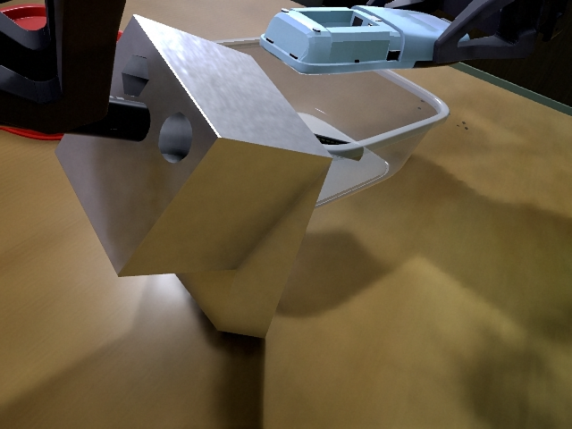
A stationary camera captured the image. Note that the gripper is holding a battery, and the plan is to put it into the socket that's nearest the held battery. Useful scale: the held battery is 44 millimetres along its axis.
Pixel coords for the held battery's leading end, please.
(145, 123)

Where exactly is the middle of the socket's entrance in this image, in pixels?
(175, 137)

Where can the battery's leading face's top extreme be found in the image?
(147, 104)

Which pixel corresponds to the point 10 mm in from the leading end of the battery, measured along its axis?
(110, 118)

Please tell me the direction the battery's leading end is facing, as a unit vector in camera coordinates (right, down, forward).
[0.71, 0.01, 0.71]

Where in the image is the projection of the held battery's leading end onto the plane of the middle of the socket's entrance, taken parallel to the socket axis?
(158, 125)

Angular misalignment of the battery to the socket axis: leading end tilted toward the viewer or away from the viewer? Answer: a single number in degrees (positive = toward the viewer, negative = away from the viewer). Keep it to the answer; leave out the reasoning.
6.4

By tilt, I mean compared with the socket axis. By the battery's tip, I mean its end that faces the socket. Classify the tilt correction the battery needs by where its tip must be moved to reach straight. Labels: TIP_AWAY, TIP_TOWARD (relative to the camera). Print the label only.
TIP_AWAY

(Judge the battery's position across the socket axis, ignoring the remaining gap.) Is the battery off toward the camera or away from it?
away

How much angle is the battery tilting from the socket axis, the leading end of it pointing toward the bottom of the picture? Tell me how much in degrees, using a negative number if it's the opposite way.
-2.2

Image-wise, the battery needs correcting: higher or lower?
Lower

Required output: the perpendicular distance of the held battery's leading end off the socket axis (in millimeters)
7.9 mm
